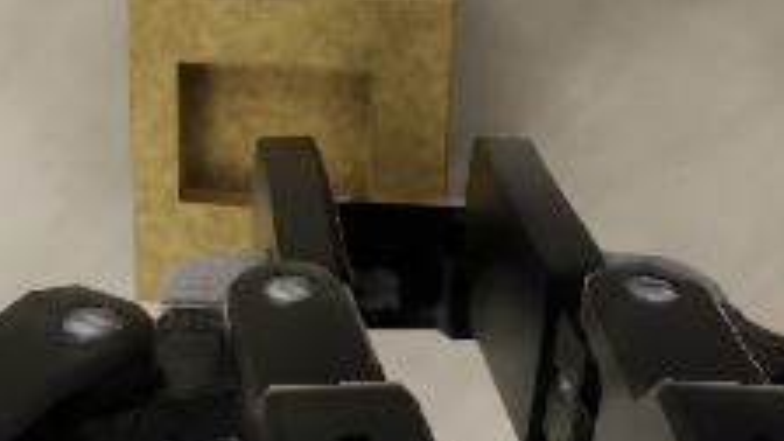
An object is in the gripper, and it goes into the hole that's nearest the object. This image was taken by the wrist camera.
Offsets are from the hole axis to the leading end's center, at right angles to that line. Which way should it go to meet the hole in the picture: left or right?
Left
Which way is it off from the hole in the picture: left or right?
Right
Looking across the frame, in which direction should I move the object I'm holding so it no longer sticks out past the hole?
To the left.
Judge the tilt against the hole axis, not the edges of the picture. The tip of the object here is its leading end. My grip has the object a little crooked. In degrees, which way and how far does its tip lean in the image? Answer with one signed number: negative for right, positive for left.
9°
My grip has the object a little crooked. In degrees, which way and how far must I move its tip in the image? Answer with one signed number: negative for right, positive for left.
-9°
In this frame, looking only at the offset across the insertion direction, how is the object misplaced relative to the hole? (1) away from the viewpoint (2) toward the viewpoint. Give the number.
1
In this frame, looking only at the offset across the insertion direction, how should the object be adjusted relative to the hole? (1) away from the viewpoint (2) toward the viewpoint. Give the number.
2
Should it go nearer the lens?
Yes
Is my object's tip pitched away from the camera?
Yes.
